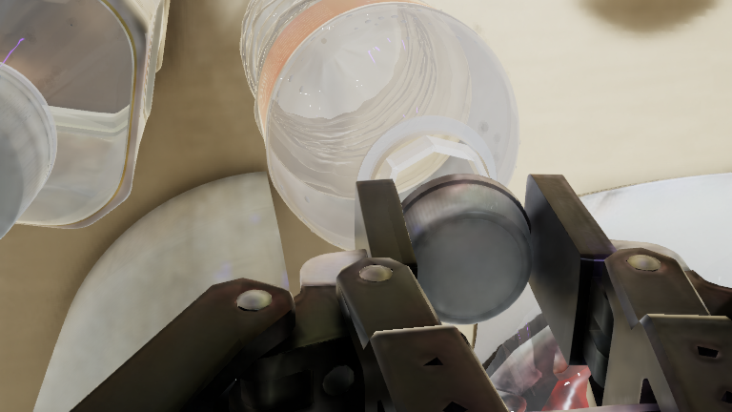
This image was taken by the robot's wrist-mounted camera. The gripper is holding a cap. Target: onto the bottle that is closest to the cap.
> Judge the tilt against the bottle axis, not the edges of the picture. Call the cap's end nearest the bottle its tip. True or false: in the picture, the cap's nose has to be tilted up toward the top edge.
False

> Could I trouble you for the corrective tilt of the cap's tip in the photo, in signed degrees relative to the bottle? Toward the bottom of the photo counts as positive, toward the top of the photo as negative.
+4.2°

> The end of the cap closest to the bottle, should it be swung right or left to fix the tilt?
It should be swung left.

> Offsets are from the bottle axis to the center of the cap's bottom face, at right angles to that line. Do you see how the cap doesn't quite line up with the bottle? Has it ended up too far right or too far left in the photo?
It's ended up too far right.

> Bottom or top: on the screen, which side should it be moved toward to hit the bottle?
top

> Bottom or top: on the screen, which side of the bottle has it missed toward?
bottom

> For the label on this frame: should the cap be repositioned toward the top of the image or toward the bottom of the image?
Top
